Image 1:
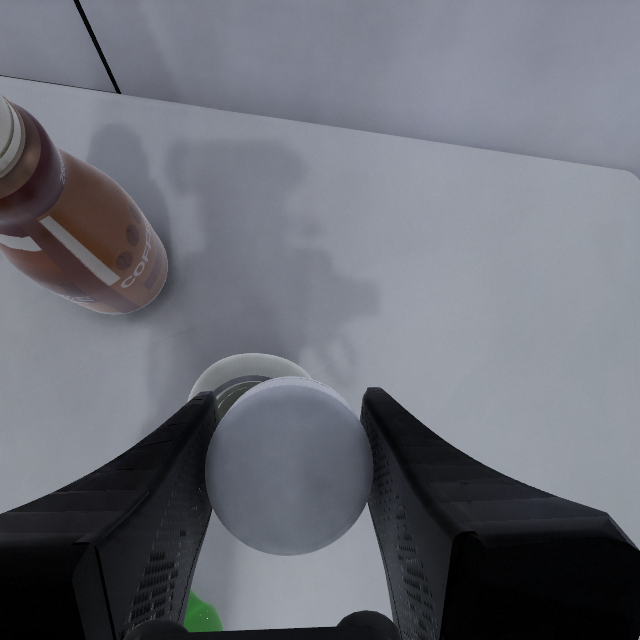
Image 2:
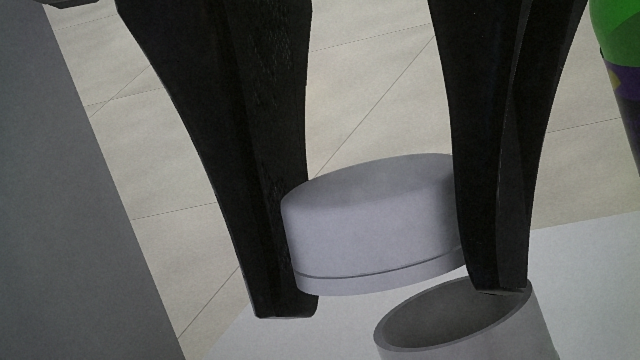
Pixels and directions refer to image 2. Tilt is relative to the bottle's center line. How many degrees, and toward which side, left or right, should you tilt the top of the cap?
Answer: 7 degrees, left
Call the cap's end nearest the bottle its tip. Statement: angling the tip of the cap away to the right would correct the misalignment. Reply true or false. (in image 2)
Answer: true
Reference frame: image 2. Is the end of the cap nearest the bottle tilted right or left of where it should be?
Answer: left
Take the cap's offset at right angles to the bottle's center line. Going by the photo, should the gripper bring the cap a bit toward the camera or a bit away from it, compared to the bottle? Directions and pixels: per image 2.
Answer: A bit toward the camera, 6.9 mm.
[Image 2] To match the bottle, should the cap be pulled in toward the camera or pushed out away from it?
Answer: Pulled in
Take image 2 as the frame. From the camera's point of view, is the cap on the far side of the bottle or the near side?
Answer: The far side
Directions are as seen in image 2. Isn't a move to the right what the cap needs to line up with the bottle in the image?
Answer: Yes
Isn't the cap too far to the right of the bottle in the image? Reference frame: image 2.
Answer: No
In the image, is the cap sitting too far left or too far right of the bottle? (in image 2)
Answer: Left
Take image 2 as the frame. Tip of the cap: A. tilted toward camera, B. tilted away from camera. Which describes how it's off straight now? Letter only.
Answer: A
